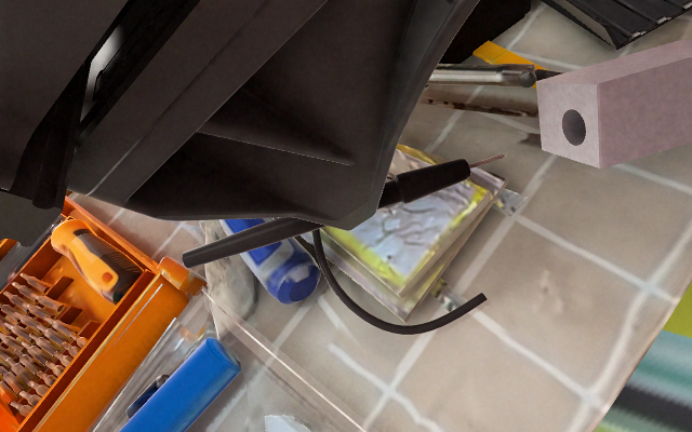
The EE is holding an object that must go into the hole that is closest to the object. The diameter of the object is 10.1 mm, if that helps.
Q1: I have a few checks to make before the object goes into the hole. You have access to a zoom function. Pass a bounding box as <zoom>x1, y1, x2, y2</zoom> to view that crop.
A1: <zoom>370, 0, 660, 290</zoom>
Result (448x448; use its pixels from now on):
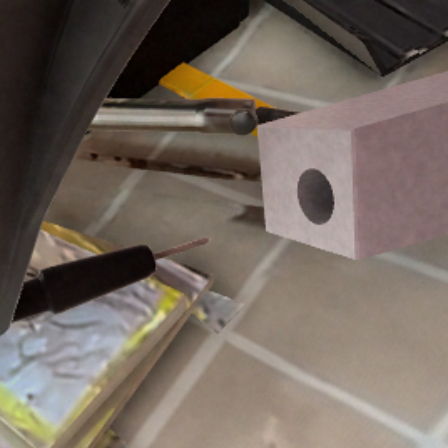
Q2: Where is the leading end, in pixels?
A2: (211, 238)
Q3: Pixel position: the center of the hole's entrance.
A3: (314, 196)
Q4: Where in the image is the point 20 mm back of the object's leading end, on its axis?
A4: (119, 268)
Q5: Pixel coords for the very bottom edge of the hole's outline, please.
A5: (322, 224)
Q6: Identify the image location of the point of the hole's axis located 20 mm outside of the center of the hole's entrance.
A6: (217, 225)
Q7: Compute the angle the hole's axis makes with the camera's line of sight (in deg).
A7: 58
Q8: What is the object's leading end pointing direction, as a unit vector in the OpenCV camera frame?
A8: [0.95, -0.31, -0.05]
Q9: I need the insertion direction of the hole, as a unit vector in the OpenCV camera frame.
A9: [0.96, -0.28, 0.01]
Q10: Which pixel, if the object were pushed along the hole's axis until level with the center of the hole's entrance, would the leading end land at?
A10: (293, 215)
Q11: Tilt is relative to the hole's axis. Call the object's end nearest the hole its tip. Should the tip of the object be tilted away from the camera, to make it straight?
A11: Yes
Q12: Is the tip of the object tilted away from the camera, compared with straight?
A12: No
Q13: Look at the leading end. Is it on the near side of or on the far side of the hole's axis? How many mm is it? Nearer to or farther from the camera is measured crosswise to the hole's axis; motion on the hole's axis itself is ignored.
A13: 8.8 mm to the far side
